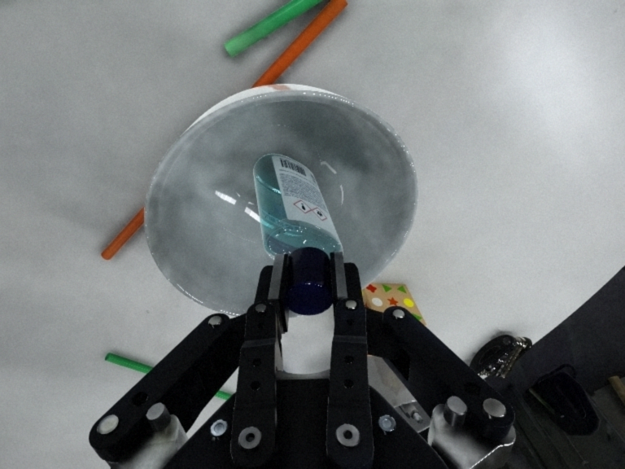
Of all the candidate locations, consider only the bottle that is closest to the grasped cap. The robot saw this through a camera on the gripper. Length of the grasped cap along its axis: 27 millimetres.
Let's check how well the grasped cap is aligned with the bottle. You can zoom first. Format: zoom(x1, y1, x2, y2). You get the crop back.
zoom(270, 220, 370, 320)
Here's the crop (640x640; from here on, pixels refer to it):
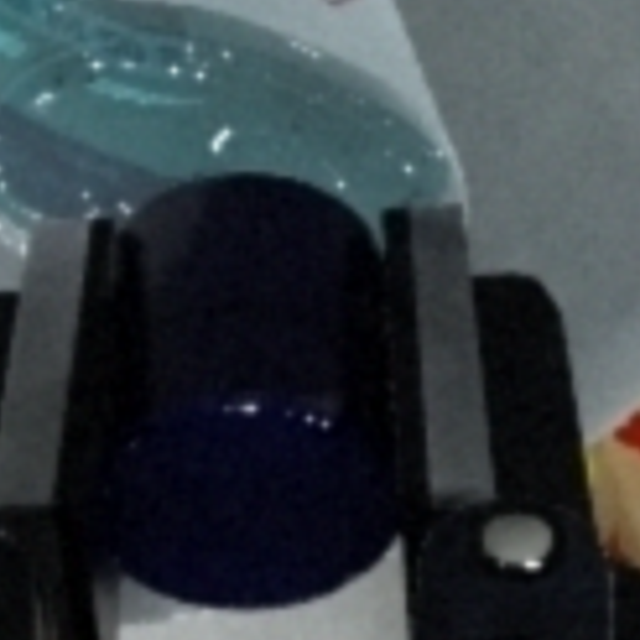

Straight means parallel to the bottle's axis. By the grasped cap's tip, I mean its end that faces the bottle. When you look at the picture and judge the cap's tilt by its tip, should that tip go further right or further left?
The tip should go further left.

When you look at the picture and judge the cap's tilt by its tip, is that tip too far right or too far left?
The tip is too far right.
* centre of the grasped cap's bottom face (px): (245, 274)
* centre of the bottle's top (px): (235, 232)
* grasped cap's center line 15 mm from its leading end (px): (245, 405)
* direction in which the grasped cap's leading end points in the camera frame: [-0.01, -0.64, 0.77]
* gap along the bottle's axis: 4.9 mm
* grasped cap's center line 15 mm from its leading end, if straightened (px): (280, 402)
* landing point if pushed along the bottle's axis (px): (234, 236)
